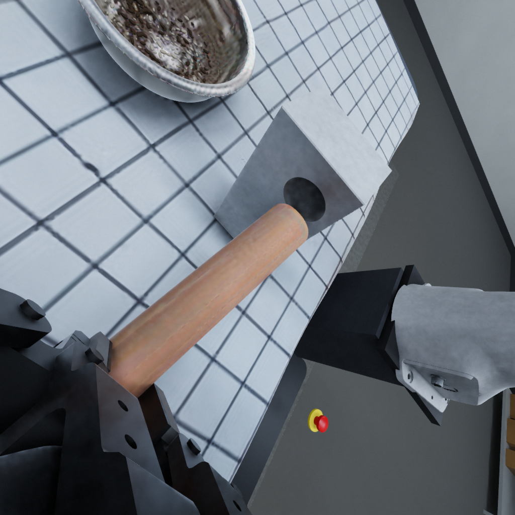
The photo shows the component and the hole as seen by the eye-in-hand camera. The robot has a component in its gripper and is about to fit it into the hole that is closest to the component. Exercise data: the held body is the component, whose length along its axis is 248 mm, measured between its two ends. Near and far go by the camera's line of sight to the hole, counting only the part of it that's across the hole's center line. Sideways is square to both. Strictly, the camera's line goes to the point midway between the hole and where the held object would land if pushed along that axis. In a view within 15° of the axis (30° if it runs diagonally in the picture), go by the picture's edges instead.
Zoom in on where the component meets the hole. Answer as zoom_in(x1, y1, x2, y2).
zoom_in(200, 140, 410, 350)
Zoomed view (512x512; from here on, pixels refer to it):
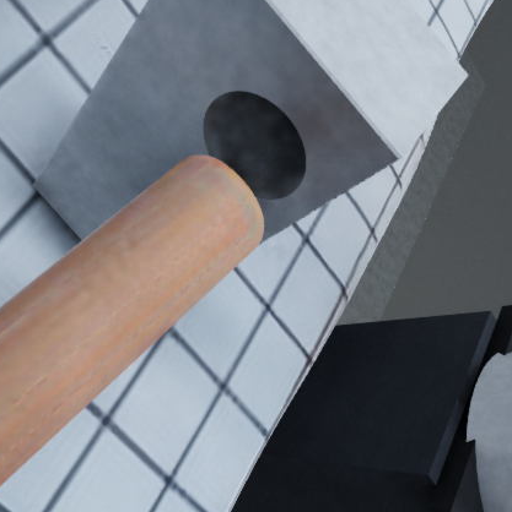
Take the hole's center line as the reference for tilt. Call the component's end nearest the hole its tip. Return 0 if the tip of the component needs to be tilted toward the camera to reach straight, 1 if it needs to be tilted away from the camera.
1
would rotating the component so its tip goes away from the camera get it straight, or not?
yes
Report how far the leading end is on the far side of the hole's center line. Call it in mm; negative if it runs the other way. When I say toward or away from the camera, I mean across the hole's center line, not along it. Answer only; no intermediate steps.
2.4
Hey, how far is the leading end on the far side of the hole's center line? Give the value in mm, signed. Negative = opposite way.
2.4
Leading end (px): (226, 197)
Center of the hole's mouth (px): (252, 147)
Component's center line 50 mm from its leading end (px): (72, 330)
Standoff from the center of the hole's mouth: 15.3 mm
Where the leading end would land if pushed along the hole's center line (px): (259, 166)
